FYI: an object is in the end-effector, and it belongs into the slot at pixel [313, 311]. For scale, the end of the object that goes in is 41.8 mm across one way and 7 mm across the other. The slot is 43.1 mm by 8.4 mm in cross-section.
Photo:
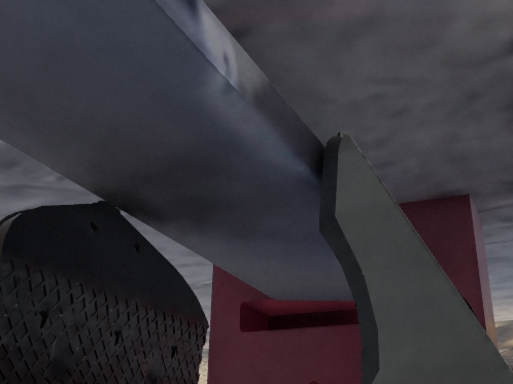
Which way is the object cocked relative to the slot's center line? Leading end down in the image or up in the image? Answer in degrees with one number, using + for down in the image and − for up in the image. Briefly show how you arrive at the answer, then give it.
Leading end at (350, 288)
50 mm back along its center line: (278, 228)
If it were straight, that would be at (276, 230)
The difference has a component of 2.0 px up in the image
At about 4.78 px/mm, that's 2.0 / 4.78 = 0.4 mm
Its back end leans asin(0.4 / 50) = 0° that way
Answer: 0

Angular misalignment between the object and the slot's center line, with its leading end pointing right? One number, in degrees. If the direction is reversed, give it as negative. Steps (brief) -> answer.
Leading end at (350, 288)
50 mm back along its center line: (278, 228)
If it were straight, that would be at (276, 230)
The difference has a component of 2.0 px right
At about 4.66 px/mm, that's 2.0 / 4.66 = 0.4 mm
Its back end leans asin(0.4 / 50) = 0° that way
Answer: 0

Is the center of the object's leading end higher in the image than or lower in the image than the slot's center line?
higher

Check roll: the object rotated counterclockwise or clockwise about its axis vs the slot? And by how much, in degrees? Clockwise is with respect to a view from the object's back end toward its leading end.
5° clockwise
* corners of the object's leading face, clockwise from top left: (278, 276), (430, 274), (430, 302), (275, 301)
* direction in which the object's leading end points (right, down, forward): [0.37, 0.43, 0.83]
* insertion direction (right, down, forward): [0.37, 0.42, 0.83]
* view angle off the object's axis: 22°
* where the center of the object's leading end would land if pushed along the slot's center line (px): (353, 291)
